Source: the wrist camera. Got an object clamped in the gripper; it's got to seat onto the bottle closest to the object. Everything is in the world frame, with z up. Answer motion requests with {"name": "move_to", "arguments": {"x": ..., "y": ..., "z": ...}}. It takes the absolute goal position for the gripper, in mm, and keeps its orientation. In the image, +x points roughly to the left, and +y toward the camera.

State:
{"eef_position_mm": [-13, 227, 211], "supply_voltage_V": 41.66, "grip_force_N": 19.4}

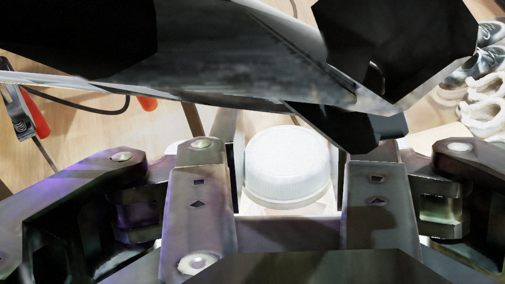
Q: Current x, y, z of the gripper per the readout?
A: [-13, 227, 211]
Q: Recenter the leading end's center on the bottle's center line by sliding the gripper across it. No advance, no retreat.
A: {"name": "move_to", "arguments": {"x": -15, "y": 233, "z": 211}}
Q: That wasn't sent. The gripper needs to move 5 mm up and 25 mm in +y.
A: {"name": "move_to", "arguments": {"x": -13, "y": 252, "z": 216}}
